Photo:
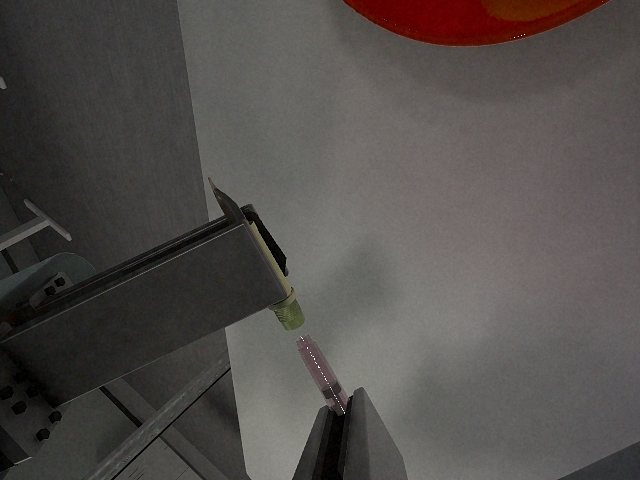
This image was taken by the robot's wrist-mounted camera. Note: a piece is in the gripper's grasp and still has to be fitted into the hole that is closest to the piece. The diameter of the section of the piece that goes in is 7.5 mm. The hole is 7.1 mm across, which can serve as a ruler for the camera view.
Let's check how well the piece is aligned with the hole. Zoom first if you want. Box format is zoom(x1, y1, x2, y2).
zoom(250, 290, 360, 400)
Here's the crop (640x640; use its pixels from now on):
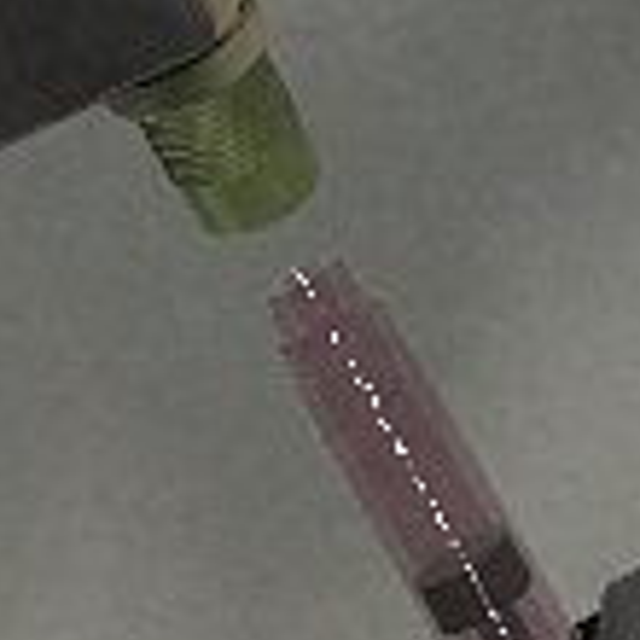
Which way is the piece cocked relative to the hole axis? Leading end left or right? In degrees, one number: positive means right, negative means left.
-1
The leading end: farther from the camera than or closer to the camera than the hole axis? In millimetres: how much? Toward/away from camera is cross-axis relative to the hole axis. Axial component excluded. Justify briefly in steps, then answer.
Leading end at (300, 274), hole at (263, 196)
Gap along the axis ≈ 3.1 mm
Pushed straight in, it lands at (278, 234)
Its miss has a component of 40.8 px closer to the camera
Scale that way ≈ 7.53 px/mm
Offset = 40.8 / 7.53 = 5.4 mm
Final answer: closer, 5.4 mm
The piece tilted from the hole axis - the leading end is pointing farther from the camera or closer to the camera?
farther
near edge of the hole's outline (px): (276, 220)
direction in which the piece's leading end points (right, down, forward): [-0.50, -0.87, 0.01]
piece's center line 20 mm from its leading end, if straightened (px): (436, 519)
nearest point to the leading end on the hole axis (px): (284, 235)
